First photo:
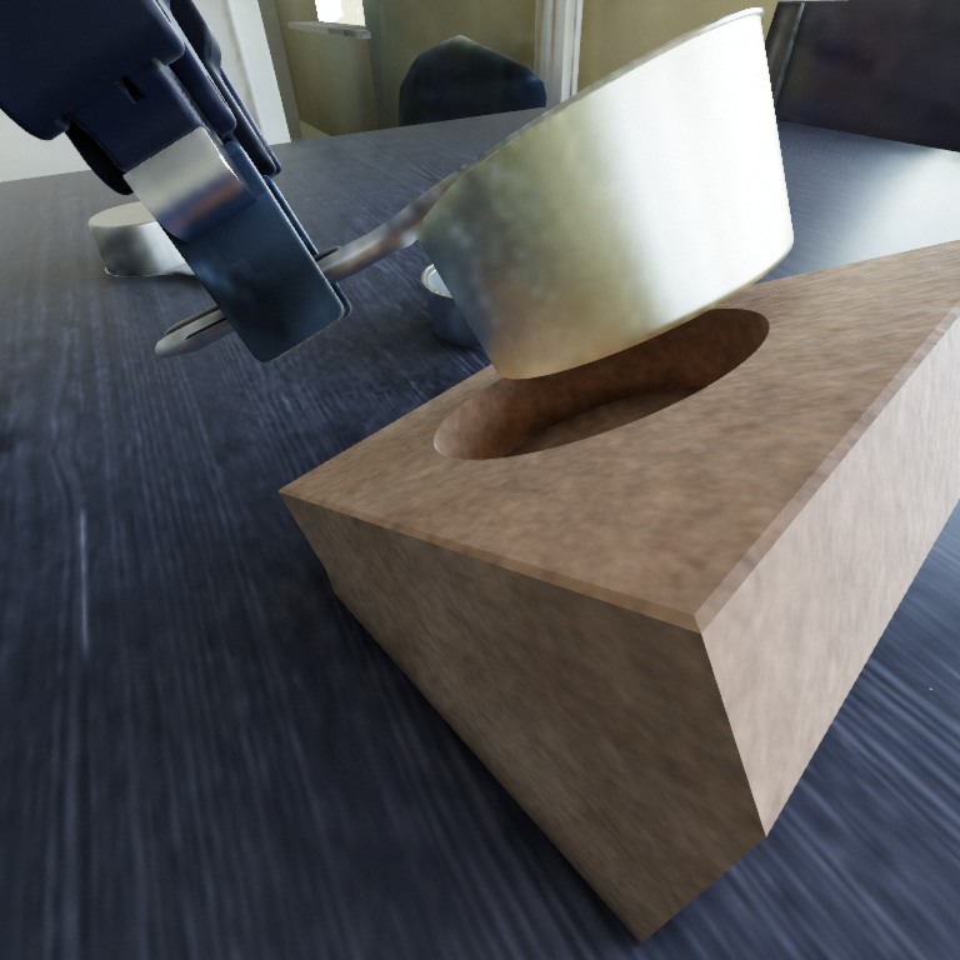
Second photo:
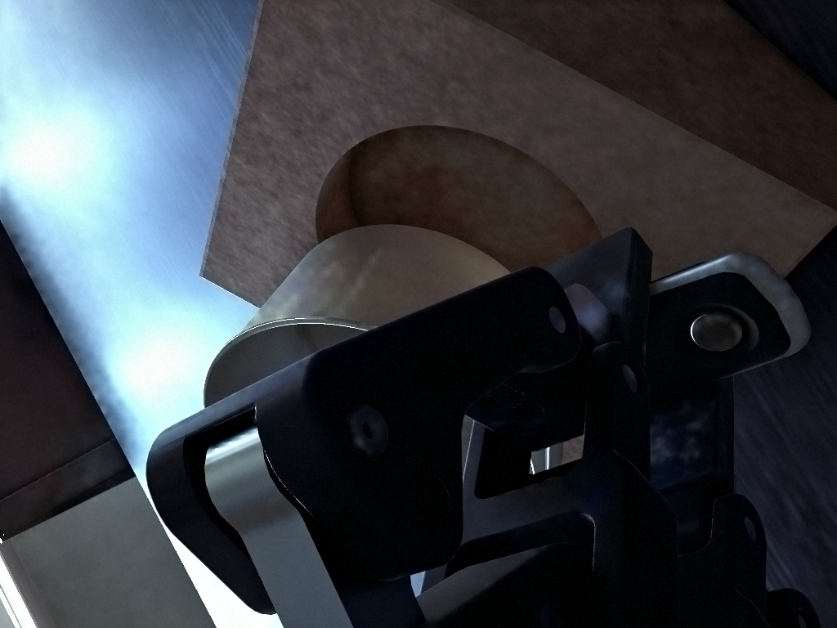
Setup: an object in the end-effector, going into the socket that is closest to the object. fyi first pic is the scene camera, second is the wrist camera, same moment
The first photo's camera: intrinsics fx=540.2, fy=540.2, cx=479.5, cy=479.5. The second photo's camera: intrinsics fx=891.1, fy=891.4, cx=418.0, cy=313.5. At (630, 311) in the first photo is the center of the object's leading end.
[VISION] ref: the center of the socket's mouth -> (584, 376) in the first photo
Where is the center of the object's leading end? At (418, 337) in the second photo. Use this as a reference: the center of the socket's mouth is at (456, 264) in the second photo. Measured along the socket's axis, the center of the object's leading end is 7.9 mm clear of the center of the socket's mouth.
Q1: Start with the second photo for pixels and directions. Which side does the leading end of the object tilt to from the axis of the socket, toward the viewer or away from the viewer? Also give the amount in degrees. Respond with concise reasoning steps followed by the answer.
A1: If it were straight, the object would be seen about 48° from end-on
It's seen about 46° from end-on
Its tail end leans 48 - 46 = 2° toward the viewer, so its leading end points away from the viewer
=> away, 2 deg
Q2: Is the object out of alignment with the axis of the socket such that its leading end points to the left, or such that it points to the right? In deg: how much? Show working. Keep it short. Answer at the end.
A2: Leading end at (418, 337)
10 mm back along its center line: (408, 360)
If it were straight, that would be at (405, 360)
The difference has a component of 1.8 px to the right
At about 3.65 px/mm, that's 1.8 / 3.65 = 0.5 mm
Its tail end leans asin(0.5 / 10) = 3° that way, so its leading end points to the left
=> left, 3 deg
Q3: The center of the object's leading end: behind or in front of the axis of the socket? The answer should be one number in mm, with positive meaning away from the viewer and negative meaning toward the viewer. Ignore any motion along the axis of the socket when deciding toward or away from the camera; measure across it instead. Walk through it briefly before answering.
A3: The second photo: leading end at (418, 337), socket at (456, 264)
The first photo: leading end at (630, 311), socket at (584, 376)
Let g be the gap along the axis, d the offset away from the second photo's camera, and s the offset to the right in the second photo
s ≈ 0.4 mm
In the second photo it looks 23.1 mm out along the axis: 0.68 g + 0.73 d = 23.1
In the first photo it looks 12.1 mm out along the axis: 0.97 g + 0.18 d + 0.18 s = 12.1
Solving: g = 7.9 mm, d = 24.3 mm
=> 24.3
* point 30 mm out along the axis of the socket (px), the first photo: (543, 257)
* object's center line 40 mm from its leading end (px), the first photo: (572, 157)
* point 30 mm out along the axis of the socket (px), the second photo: (416, 337)
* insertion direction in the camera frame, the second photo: [0.36, -0.64, 0.68]
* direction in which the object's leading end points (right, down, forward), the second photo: [0.30, -0.63, 0.72]
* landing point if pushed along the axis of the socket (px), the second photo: (428, 319)
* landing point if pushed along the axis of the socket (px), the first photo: (639, 338)
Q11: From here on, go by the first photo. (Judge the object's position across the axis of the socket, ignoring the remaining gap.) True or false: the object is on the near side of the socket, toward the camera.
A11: False
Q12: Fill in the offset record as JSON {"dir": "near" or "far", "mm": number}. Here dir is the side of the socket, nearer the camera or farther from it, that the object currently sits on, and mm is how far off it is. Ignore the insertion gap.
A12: {"dir": "far", "mm": 18.2}
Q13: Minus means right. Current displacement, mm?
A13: -15.9 mm
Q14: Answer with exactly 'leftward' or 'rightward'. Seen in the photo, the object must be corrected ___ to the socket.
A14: leftward
